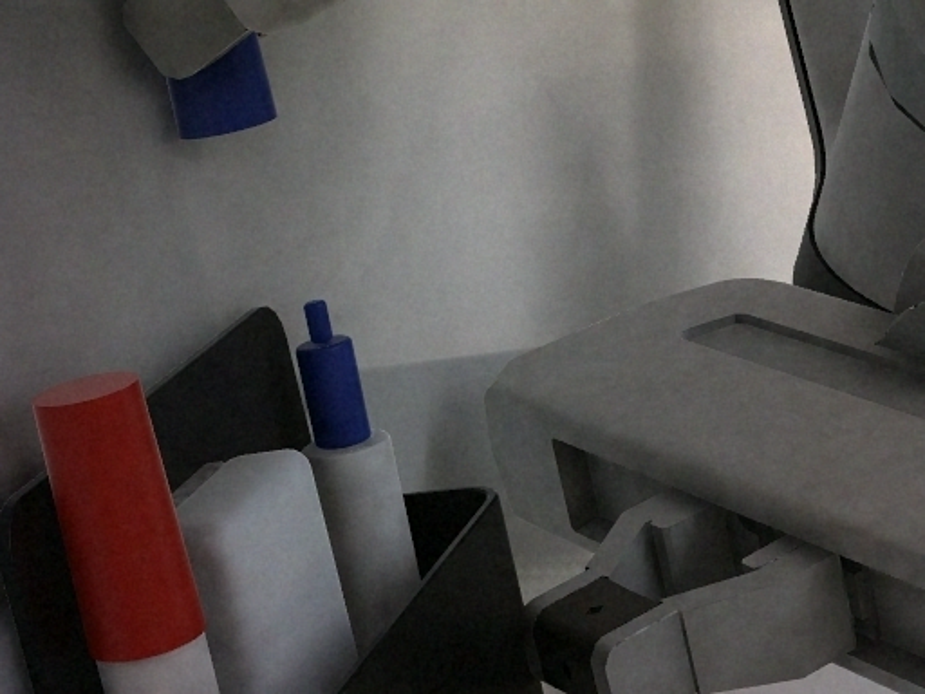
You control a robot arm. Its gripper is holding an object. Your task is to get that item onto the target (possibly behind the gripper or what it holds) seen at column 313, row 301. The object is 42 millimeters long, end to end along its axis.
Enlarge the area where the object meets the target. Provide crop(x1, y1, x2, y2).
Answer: crop(60, 0, 400, 340)
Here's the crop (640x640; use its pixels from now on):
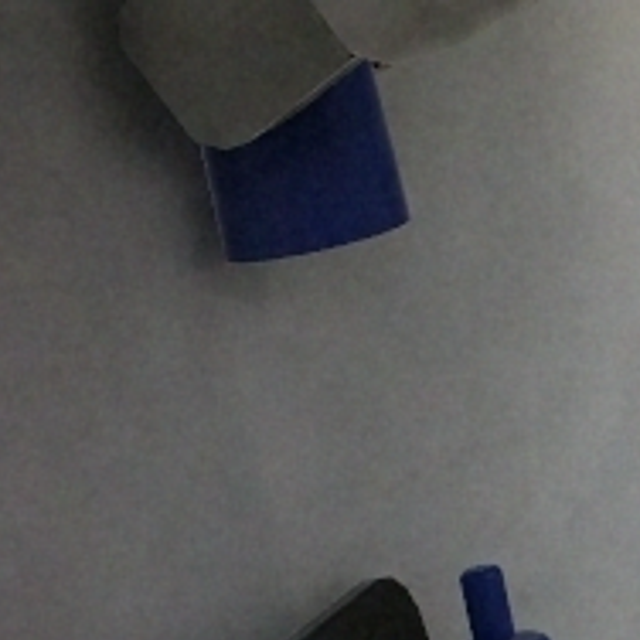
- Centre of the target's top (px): (479, 567)
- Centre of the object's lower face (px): (318, 238)
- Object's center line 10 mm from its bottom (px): (295, 140)
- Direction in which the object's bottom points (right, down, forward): [0.21, 0.95, 0.22]
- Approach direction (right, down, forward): [0.21, 0.95, 0.23]
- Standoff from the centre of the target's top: 35.5 mm
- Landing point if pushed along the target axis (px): (400, 579)
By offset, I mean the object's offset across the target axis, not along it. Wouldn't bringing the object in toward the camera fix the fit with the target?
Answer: Yes
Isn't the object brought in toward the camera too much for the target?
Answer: No
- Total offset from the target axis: 8.6 mm
